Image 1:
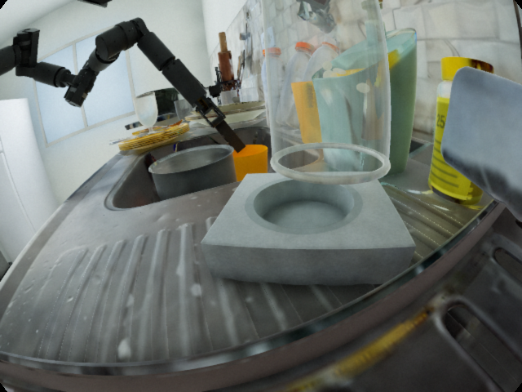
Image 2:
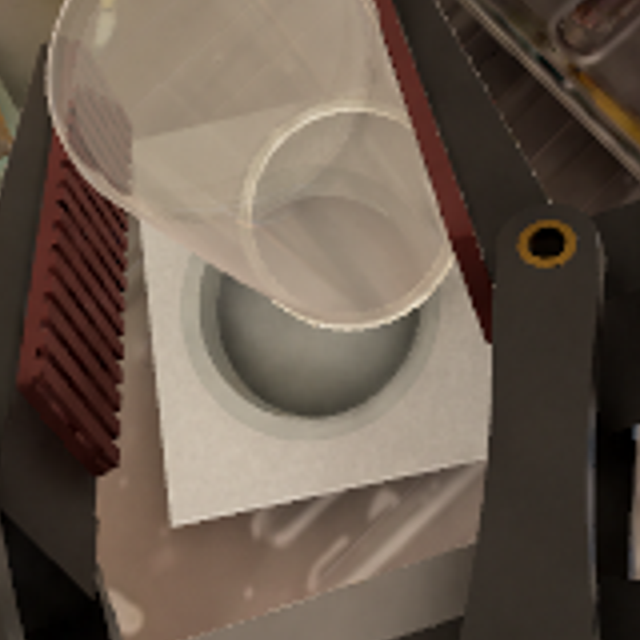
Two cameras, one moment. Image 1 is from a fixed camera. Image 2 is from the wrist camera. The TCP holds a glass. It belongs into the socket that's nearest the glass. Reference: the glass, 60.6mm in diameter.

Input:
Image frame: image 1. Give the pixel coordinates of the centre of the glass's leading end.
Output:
[330, 162]
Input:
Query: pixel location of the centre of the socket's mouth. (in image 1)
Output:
[303, 198]
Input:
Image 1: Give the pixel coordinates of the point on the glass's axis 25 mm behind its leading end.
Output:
[329, 112]
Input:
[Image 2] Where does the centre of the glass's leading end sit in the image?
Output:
[350, 209]
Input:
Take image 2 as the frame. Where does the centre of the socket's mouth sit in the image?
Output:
[309, 296]
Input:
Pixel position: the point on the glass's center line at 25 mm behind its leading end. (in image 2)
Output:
[333, 190]
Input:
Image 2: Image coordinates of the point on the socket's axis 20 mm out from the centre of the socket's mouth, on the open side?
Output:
[295, 289]
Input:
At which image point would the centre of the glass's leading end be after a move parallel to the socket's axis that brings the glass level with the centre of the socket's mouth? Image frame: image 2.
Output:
[366, 228]
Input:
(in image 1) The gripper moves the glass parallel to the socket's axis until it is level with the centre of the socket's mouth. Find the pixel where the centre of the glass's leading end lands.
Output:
[329, 215]
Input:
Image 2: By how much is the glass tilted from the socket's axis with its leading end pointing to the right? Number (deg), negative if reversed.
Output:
1
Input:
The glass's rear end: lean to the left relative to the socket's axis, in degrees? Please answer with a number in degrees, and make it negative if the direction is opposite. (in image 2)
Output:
1
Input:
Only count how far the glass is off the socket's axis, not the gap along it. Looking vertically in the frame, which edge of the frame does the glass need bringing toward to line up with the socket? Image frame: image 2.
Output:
The bottom edge
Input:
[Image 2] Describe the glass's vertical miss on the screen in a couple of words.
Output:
Too far up
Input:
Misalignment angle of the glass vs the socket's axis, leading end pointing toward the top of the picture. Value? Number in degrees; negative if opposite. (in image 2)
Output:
-1
